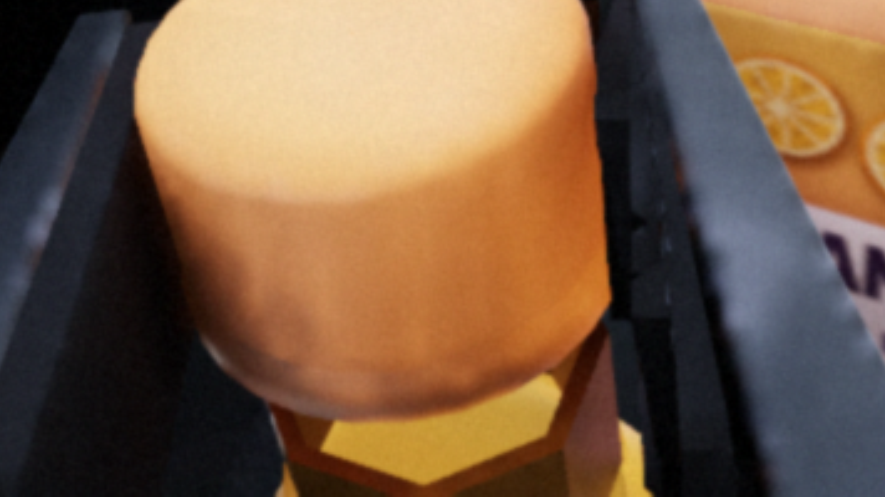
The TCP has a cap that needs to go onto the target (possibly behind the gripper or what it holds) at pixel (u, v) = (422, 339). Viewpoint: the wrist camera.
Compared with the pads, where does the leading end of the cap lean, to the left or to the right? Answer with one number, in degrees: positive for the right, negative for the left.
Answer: +2
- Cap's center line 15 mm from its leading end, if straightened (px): [367, 95]
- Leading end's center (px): [400, 249]
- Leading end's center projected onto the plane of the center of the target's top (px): [412, 301]
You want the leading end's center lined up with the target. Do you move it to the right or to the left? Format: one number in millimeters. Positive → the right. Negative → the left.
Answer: +0.2
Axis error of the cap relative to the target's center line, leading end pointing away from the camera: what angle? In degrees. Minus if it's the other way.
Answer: -5
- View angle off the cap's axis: 47 degrees
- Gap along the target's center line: 5.8 mm
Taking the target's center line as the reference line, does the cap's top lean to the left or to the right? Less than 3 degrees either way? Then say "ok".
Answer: ok
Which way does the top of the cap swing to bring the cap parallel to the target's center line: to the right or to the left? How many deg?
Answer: 0 degrees
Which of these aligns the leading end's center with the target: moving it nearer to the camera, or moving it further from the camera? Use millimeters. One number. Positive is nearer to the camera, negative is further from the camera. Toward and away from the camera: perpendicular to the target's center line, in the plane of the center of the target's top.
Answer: +3.6
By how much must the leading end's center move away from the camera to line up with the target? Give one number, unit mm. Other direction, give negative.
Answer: -3.6
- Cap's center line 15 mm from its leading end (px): [363, 83]
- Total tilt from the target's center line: 5 degrees
